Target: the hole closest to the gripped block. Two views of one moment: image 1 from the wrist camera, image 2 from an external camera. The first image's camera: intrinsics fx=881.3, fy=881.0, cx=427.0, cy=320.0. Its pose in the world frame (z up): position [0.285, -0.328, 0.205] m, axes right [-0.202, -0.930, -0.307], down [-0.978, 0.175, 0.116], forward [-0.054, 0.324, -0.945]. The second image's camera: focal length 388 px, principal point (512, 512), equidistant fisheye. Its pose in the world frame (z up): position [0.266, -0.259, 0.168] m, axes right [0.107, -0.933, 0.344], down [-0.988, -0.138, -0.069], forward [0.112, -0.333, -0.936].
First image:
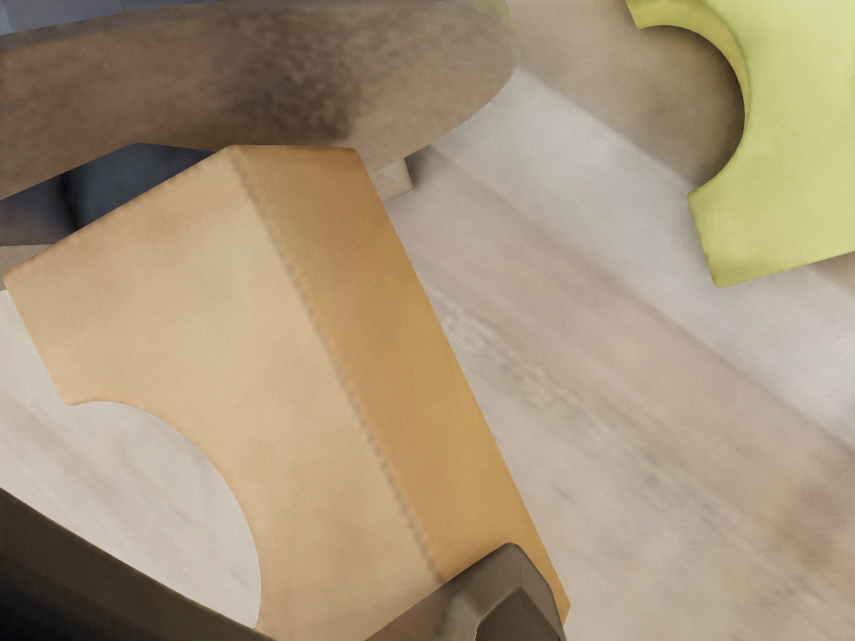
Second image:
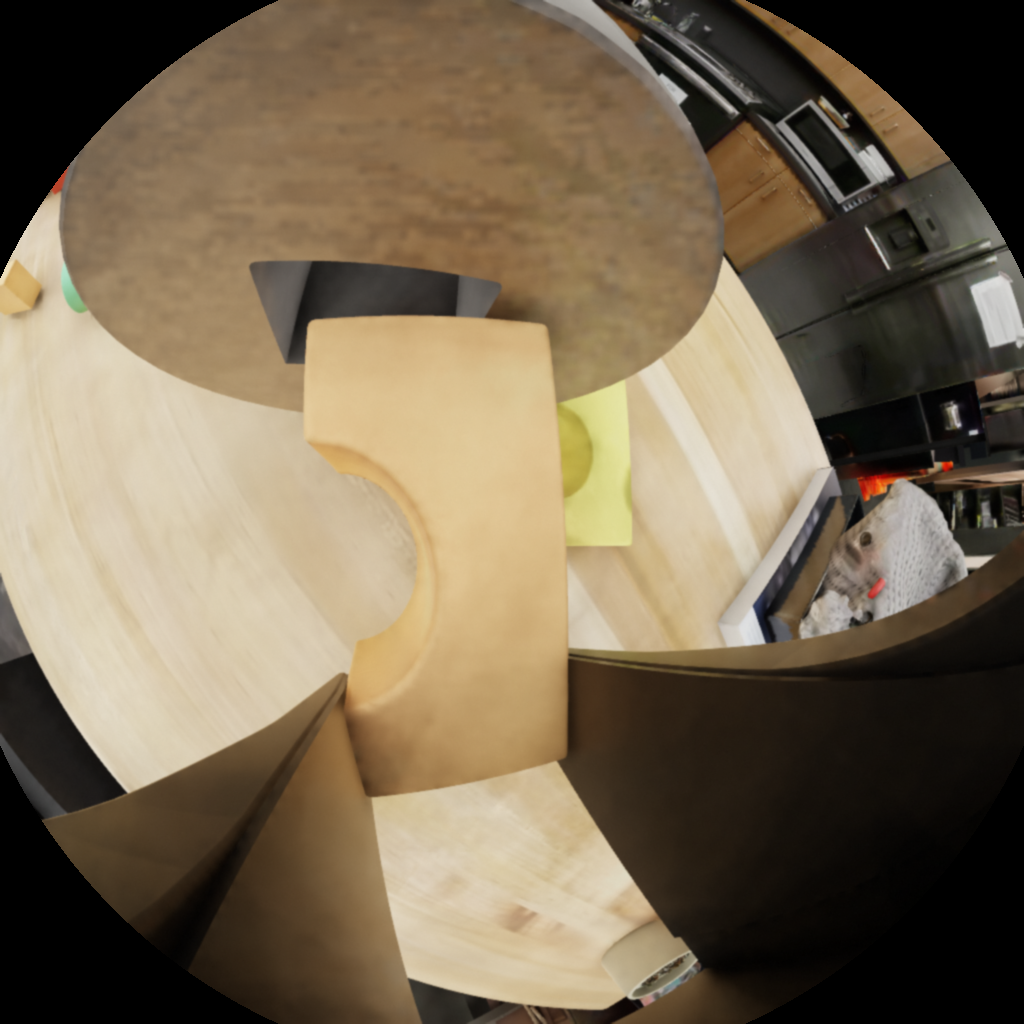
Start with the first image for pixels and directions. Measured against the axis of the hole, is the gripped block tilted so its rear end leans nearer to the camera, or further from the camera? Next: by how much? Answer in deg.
0.6° further

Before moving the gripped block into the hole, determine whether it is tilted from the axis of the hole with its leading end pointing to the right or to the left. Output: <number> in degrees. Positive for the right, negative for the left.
-7.3

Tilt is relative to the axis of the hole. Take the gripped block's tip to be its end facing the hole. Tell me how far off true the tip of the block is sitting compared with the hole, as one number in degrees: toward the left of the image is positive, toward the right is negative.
7.3°

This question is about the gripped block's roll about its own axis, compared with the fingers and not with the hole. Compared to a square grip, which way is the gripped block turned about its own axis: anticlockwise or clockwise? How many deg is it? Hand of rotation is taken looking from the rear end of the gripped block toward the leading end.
2.8° anticlockwise

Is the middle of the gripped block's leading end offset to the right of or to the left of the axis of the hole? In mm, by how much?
11 mm right

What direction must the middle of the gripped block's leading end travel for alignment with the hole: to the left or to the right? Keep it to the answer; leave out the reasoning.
left

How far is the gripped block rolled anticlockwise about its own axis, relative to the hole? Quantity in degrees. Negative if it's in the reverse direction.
2.4

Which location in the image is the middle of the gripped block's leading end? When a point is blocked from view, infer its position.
(188, 200)

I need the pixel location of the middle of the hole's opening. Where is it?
(102, 202)

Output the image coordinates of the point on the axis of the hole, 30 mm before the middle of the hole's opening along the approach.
(170, 410)

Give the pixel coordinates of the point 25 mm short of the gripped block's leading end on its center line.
(266, 365)

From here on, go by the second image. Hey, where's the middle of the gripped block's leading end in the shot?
(421, 355)

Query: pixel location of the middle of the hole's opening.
(370, 326)

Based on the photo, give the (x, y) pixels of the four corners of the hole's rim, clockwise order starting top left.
(246, 261), (505, 283), (452, 374), (285, 363)

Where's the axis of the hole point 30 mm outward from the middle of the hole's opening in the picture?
(353, 486)

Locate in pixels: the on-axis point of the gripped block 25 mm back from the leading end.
(426, 483)

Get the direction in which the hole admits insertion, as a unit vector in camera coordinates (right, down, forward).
[0.00, -1.00, 0.07]

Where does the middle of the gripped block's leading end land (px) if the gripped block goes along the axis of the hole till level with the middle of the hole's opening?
(423, 340)

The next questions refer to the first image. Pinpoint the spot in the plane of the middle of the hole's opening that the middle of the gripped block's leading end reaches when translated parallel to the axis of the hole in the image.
(181, 177)

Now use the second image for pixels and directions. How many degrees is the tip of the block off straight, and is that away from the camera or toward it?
4.7°, toward the camera

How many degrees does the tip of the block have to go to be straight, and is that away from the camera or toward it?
4.7°, away from the camera
